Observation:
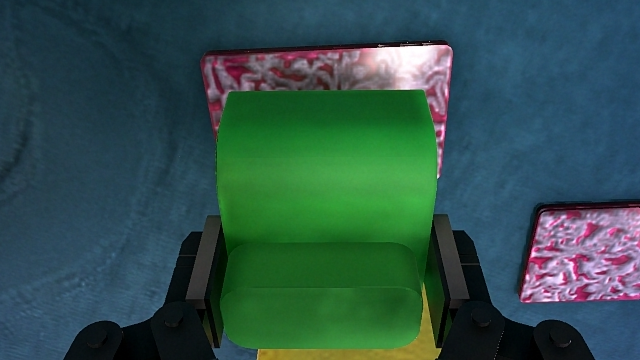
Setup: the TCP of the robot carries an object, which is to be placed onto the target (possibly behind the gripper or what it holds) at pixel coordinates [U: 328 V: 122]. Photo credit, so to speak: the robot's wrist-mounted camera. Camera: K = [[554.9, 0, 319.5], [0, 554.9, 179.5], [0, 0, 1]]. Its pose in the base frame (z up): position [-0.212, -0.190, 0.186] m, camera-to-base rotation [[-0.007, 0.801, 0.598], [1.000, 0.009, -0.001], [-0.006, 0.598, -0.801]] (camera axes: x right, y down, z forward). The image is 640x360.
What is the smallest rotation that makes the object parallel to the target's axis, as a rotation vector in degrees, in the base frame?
[0, -1, 0]
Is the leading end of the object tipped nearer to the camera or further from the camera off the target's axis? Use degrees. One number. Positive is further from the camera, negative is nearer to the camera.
-1
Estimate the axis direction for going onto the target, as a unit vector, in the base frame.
[0.00, 0.00, -1.00]
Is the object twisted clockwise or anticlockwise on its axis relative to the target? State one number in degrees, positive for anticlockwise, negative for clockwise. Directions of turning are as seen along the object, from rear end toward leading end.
-2
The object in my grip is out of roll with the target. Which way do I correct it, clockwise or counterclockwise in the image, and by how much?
Counterclockwise, by 2°.
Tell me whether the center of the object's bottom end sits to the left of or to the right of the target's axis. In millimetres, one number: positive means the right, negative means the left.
-0.8
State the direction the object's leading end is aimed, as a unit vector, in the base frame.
[-0.02, 0.01, -1.00]
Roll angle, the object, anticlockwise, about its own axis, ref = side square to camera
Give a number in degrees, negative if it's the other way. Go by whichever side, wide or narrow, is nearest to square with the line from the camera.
1
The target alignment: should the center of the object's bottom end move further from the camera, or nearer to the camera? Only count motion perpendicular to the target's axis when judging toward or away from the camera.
nearer
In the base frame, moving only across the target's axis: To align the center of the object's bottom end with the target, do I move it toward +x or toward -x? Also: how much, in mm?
-x, 6.7 mm
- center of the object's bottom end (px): (327, 166)
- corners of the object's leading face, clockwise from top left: (227, 90), (424, 88), (409, 230), (246, 231)
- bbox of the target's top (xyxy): [198, 43, 454, 188]
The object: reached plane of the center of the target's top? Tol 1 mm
no
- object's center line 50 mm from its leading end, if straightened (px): (327, 268)
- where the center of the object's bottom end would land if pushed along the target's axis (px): (326, 137)
